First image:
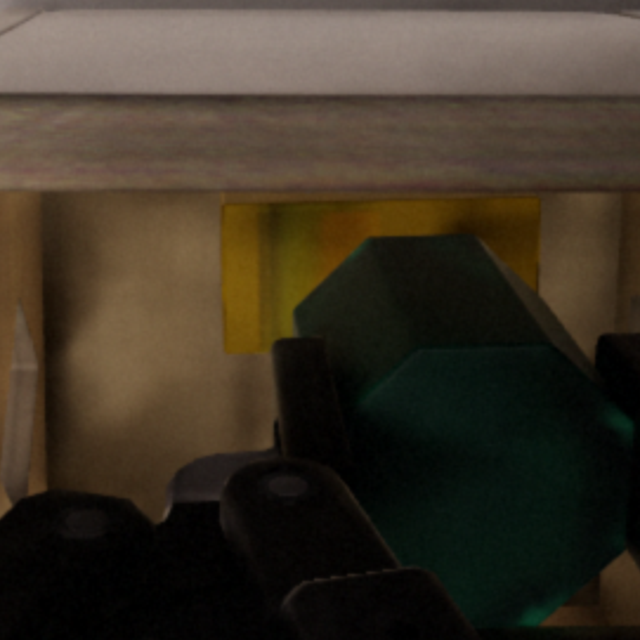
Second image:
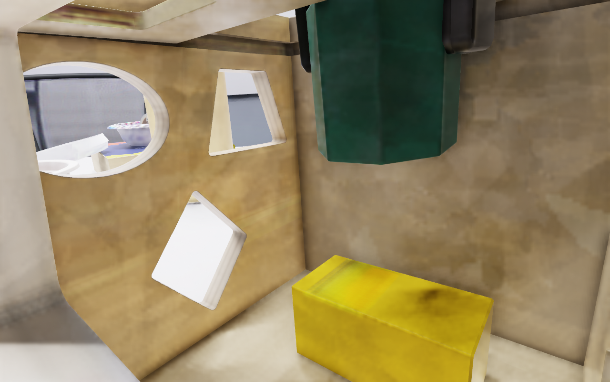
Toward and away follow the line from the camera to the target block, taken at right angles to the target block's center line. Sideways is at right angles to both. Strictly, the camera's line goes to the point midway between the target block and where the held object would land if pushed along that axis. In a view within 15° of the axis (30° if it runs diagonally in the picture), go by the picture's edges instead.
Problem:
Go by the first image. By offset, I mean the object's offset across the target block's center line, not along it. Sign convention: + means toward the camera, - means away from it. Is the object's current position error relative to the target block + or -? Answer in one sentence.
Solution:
The error is +.

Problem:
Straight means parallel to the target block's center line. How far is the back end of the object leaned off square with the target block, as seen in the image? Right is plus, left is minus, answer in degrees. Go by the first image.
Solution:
-2.4°

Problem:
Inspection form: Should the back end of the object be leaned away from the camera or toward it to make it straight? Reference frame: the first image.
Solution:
The back end should be leaned 4.1° toward the camera.

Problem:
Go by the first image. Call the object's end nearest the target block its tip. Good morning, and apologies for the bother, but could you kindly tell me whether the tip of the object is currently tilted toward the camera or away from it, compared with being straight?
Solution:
Toward

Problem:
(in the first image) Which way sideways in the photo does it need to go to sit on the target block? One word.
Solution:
right
